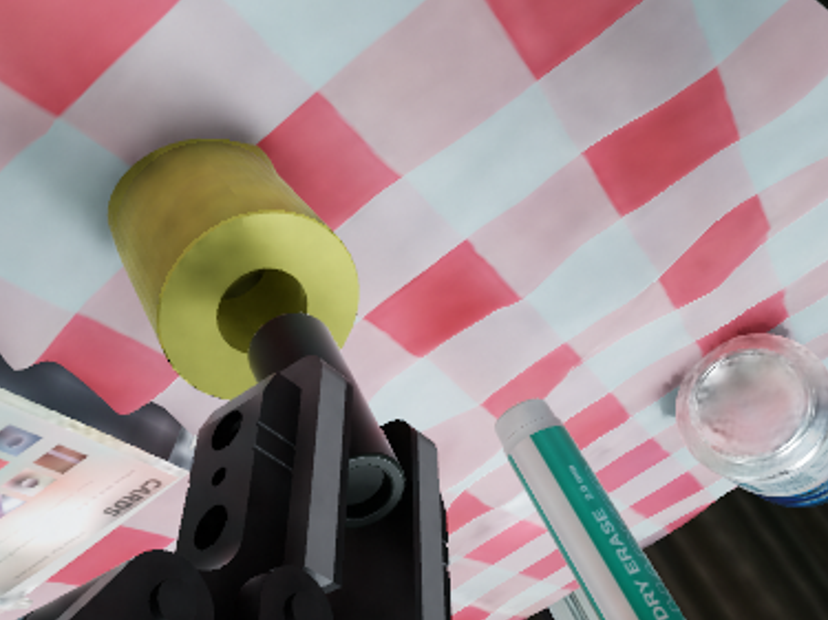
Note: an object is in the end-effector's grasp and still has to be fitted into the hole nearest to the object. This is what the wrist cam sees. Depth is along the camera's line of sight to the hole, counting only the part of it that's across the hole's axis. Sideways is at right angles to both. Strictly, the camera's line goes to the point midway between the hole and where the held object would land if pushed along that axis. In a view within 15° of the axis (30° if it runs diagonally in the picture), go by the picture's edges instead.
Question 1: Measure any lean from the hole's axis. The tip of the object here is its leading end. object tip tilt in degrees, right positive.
4.3
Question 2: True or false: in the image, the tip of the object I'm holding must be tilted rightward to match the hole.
False
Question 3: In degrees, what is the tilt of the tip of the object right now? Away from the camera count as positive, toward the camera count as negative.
+3.1°
